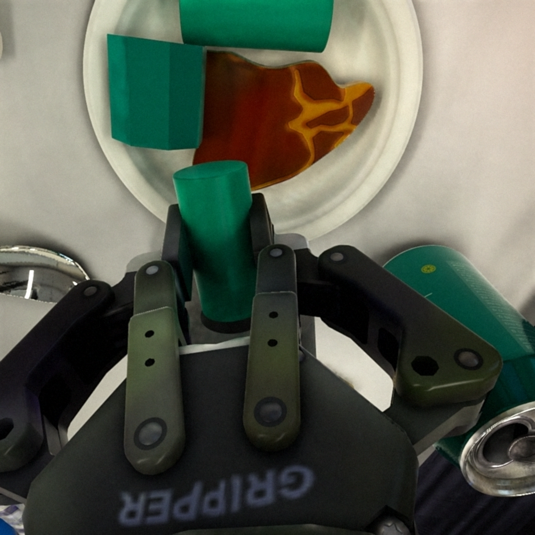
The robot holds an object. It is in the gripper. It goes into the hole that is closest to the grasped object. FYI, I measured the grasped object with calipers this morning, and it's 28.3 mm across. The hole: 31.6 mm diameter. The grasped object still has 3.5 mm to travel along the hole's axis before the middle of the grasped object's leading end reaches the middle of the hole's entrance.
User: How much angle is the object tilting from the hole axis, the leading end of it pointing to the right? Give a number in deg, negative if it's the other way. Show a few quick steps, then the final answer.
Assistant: Leading end at (234, 304)
50 mm back along its center line: (214, 193)
If it were straight, that would be at (217, 195)
The difference has a component of 2.7 px to the left
At about 2.63 px/mm, that's 2.7 / 2.63 = 1.0 mm
Its tail end leans asin(1.0 / 50) = 1° that way, so its leading end points to the right
Answer: 1
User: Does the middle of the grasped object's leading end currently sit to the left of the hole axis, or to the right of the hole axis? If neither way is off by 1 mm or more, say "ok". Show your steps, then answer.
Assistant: Leading end at (234, 304), hole at (236, 311)
Gap along the axis ≈ 3.5 mm
Pushed straight in, it lands at (235, 310)
Its miss has a component of 0.6 px to the left
Scale that way ≈ 2.28 px/mm
Offset = 0.6 / 2.28 = 0.3 mm
Answer: ok
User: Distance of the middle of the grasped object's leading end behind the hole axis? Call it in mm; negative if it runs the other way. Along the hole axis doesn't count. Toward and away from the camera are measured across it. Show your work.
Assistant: Leading end at (234, 304), hole at (236, 311)
Gap along the axis ≈ 3.5 mm
Pushed straight in, it lands at (235, 310)
Its miss has a component of 0.4 px away from the viewer
Scale that way ≈ 1.29 px/mm
Offset = 0.4 / 1.29 = 0.3 mm
Answer: 0.3
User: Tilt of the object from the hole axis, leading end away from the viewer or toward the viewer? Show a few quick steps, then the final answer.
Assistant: If it were straight, the object would be seen about 56° from end-on
It's seen about 60° from end-on
Its tail end leans 60 - 56 = 4° away from the viewer, so its leading end points toward the viewer
Answer: toward
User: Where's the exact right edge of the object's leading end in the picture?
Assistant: (266, 298)
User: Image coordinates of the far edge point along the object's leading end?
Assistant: (232, 289)
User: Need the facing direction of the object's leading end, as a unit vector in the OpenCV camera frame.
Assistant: [0.12, 0.89, 0.43]
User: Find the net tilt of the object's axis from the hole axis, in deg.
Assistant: 4
